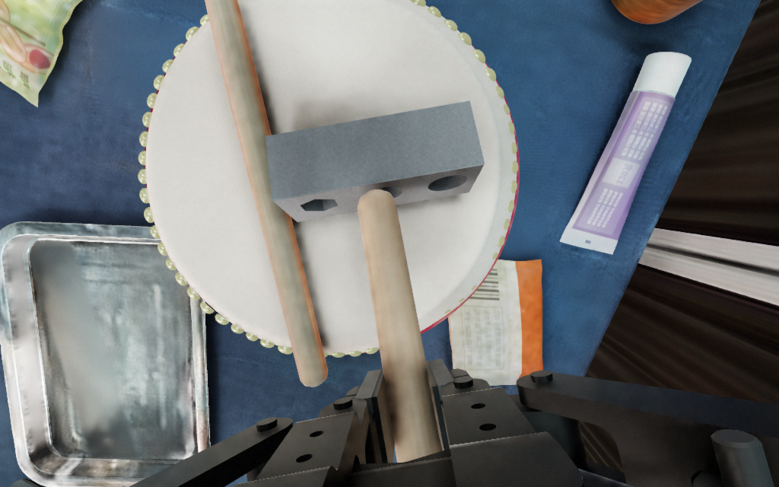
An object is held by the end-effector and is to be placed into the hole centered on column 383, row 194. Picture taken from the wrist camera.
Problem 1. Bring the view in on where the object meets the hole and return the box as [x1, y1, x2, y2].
[290, 140, 510, 360]
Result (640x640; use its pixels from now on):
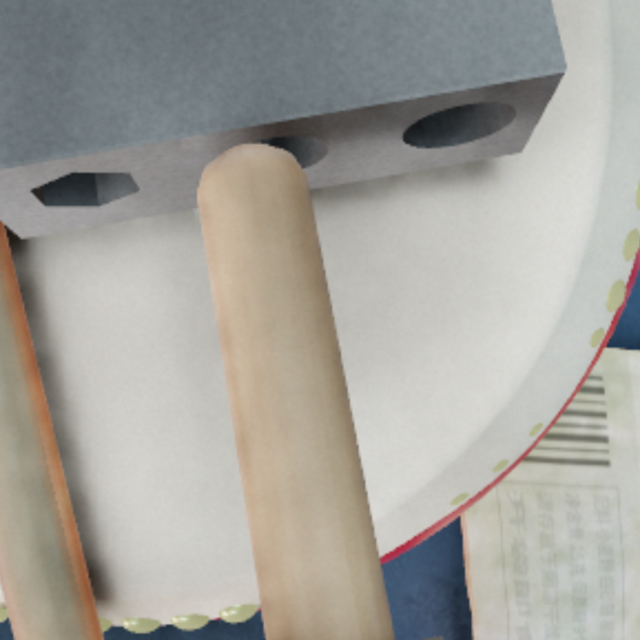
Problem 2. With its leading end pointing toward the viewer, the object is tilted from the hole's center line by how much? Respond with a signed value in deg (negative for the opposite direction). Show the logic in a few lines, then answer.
If it were straight, the object would be seen about 70° from end-on
It's seen about 65° from end-on
Its rear end leans 70 - 65 = 5° toward the viewer, so its leading end points away from the viewer
So: -5
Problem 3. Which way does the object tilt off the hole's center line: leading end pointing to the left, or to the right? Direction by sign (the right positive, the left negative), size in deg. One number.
0
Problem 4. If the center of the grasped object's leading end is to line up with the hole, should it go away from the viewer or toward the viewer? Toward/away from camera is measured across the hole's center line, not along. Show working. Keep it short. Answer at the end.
Leading end at [246, 156], hole at [272, 158]
Gap along the axis ≈ 3.1 mm
Pushed straight in, it lands at [243, 135]
Its miss has a component of 27.8 px toward the viewer
Scale that way ≈ 2.35 px/mm
Offset = 27.8 / 2.35 = 11.8 mm
So: away
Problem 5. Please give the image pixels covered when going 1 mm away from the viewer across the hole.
2.2
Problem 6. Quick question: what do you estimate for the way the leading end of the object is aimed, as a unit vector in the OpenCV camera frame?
[-0.17, -0.94, 0.29]
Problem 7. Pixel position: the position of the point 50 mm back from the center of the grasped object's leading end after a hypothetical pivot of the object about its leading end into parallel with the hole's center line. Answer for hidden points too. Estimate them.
[306, 512]
